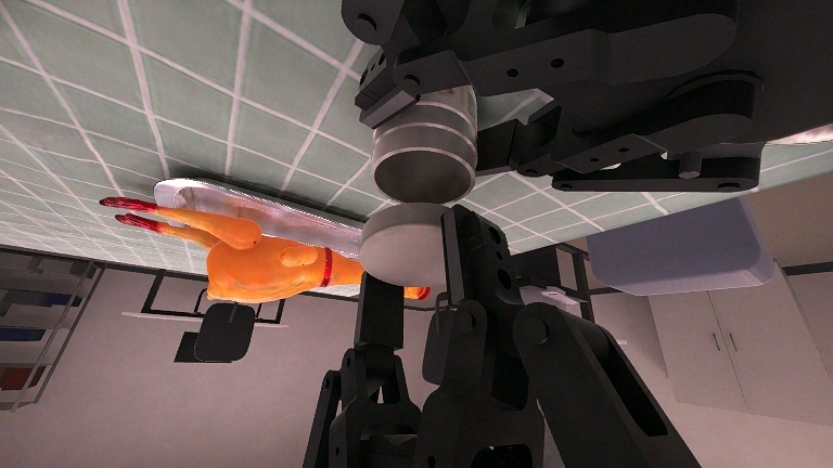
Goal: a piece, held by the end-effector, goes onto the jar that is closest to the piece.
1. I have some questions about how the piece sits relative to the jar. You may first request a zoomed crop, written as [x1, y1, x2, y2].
[300, 90, 520, 310]
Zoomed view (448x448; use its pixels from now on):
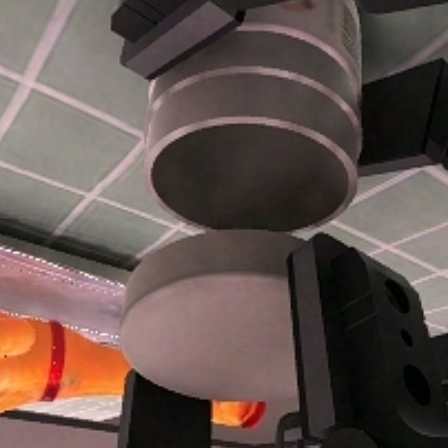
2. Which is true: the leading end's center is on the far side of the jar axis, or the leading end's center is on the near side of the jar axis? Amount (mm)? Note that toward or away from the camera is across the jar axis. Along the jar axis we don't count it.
far side, 16.3 mm
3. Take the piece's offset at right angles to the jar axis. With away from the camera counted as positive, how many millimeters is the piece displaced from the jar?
16.3 mm
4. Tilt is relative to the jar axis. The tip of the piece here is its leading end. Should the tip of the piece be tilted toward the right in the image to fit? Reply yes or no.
yes
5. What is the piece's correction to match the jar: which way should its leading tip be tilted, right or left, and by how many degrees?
Right, 3 degrees
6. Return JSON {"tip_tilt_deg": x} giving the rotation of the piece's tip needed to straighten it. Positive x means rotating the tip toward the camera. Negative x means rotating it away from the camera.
{"tip_tilt_deg": 14}
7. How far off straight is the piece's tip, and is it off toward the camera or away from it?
14°, away from the camera
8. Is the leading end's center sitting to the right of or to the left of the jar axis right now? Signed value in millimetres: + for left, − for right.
0.1
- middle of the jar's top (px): [249, 188]
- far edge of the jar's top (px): [246, 238]
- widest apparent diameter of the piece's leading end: 235 px
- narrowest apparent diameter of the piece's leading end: 135 px
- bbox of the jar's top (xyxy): [141, 117, 357, 238]
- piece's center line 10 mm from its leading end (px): [242, 345]
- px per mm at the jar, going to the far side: 2.6
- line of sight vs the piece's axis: 55°
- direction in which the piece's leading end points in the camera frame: [0.01, -0.80, 0.59]
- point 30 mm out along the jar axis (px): [241, 319]
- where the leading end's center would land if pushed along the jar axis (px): [247, 225]
